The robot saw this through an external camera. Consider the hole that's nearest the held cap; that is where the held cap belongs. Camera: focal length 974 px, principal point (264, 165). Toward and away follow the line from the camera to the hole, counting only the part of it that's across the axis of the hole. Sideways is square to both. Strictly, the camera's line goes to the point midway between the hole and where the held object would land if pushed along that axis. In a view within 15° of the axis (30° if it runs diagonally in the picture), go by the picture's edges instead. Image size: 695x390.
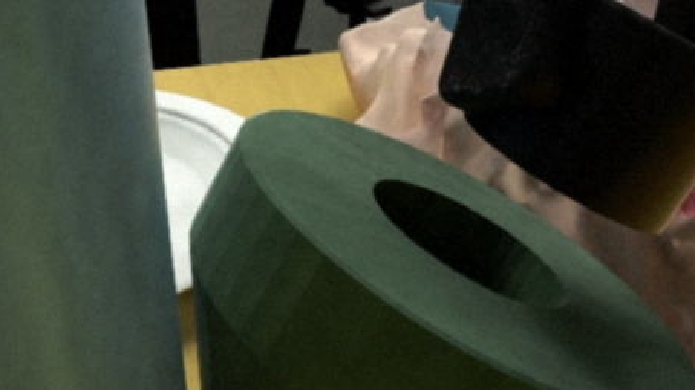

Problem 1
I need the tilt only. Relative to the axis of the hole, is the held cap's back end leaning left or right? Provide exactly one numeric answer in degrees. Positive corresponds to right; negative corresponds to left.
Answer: 1
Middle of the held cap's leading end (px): (560, 170)
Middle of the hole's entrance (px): (469, 239)
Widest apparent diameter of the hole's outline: 224 px
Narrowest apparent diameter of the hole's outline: 62 px
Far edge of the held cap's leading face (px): (568, 154)
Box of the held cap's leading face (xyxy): [464, 110, 660, 236]
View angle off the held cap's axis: 80°
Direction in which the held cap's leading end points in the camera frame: [-0.47, 0.83, 0.31]
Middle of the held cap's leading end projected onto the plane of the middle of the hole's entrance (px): (501, 260)
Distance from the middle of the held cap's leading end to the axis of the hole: 6.6 mm
